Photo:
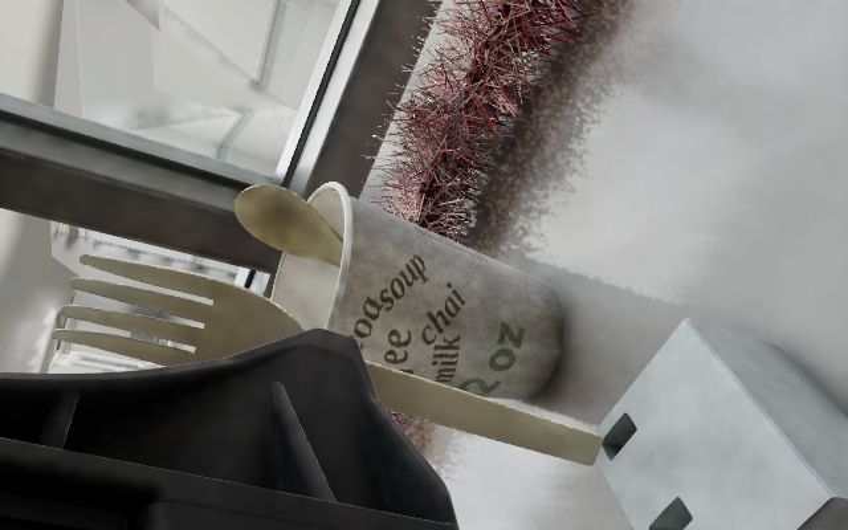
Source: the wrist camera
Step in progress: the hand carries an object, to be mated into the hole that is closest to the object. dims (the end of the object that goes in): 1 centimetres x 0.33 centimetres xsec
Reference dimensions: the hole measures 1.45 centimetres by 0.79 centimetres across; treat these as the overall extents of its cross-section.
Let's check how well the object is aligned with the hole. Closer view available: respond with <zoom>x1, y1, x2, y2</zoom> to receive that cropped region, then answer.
<zoom>510, 350, 690, 530</zoom>
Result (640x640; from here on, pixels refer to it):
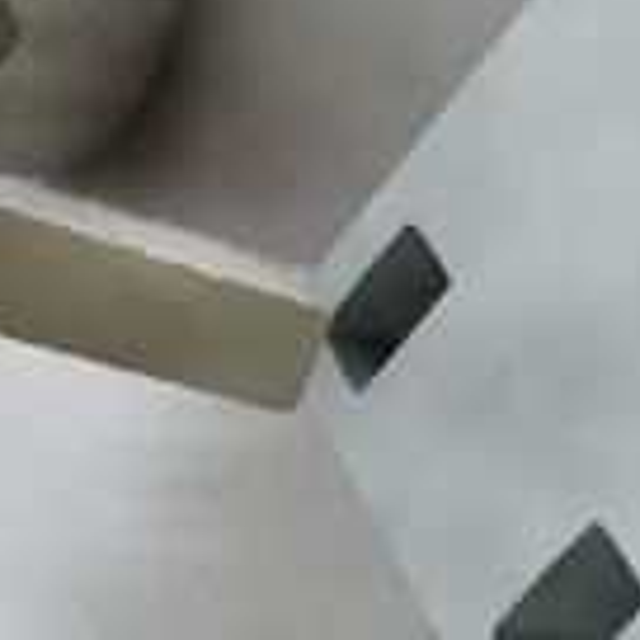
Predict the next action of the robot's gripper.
Tilt the object's back end 5° toward the bottom of the picture and 3° nearer to the camera, pivoting on its leading end. Twist it 25° clockwise, as seen from its back end. Move the object 0.54 cm toward the top of the picture. Then guide it straight in.
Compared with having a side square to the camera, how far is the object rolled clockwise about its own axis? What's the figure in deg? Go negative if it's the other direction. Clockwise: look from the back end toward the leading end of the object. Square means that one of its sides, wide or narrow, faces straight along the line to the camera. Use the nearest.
13
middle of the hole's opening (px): [384, 306]
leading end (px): [304, 357]
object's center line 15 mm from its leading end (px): [161, 315]
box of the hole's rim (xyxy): [318, 214, 454, 398]
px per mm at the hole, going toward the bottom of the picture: 11.9
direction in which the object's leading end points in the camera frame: [0.87, 0.33, 0.36]
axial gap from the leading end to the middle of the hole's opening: 0.80 cm
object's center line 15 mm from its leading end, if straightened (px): [164, 332]
